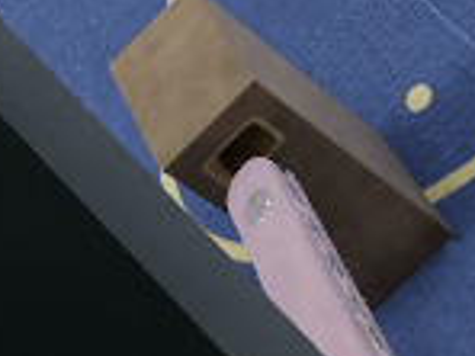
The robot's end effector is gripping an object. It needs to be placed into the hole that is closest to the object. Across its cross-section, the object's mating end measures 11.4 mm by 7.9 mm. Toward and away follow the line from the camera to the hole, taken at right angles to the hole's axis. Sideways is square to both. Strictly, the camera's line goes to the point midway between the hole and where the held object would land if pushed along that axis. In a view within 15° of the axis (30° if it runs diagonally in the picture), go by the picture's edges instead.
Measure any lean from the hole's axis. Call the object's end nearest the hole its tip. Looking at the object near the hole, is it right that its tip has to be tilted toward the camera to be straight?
Yes
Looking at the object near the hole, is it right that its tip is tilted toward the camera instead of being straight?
No
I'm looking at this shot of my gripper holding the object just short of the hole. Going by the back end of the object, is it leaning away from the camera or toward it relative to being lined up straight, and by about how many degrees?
Toward the camera, 7.6°
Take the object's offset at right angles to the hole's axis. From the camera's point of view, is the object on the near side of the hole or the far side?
The near side.
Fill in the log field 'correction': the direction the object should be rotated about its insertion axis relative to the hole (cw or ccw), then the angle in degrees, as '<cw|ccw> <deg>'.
cw 8.1
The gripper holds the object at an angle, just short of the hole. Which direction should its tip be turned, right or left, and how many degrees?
Left, 2.4 degrees
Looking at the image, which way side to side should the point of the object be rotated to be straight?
Left
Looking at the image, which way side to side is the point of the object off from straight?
Right
